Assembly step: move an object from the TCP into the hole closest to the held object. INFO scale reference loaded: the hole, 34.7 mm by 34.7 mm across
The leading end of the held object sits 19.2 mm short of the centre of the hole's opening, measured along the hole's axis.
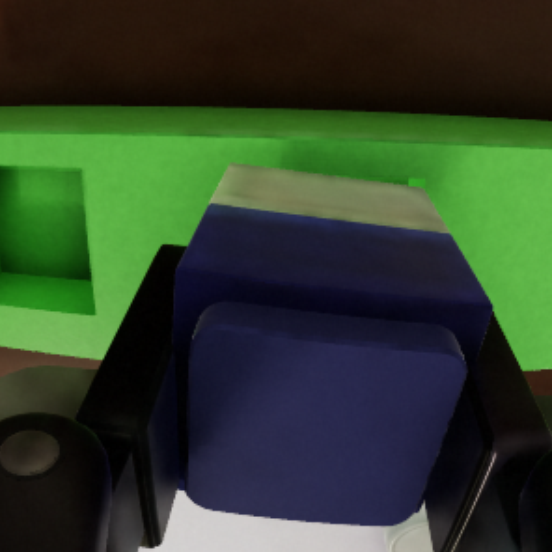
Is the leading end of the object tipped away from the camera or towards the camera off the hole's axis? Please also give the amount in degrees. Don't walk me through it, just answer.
towards, 1 deg
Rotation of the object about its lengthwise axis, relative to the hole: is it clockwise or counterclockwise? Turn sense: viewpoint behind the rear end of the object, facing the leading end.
clockwise
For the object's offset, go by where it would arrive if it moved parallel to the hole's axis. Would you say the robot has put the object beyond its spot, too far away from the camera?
No
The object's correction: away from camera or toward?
Away from the camera.
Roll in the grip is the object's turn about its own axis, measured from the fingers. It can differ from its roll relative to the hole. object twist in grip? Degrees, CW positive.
+3°
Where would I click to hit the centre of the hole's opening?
[334, 257]
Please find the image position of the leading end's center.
[314, 263]
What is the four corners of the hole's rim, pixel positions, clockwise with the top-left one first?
[250, 173], [425, 178], [408, 330], [250, 327]
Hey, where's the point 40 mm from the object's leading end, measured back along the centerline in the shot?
[315, 422]
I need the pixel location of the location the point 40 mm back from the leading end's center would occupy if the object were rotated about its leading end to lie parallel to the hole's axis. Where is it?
[318, 415]
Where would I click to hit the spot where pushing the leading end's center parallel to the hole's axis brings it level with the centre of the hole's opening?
[312, 224]
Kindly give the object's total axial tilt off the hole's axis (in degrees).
1 deg
